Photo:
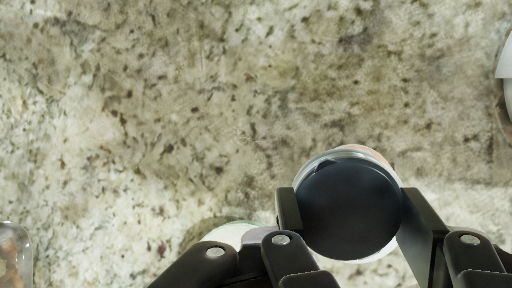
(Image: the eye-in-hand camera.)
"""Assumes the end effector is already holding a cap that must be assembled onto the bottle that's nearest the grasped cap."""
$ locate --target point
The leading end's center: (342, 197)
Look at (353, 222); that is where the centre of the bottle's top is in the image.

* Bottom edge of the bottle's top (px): (352, 260)
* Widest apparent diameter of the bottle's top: 80 px
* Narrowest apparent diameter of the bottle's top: 75 px
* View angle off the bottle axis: 13.9°
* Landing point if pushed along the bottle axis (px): (342, 192)
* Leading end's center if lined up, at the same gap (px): (353, 229)

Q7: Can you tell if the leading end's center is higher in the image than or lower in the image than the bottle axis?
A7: Higher

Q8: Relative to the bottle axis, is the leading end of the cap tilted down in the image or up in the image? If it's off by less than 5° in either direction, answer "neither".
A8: Up

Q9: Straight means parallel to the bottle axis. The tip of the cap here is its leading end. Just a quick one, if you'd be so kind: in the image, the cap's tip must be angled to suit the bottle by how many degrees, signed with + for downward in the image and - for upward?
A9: +11.7°

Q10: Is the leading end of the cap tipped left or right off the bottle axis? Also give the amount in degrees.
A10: Left, 10.2°

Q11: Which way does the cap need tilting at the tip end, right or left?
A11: Right
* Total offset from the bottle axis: 13 mm
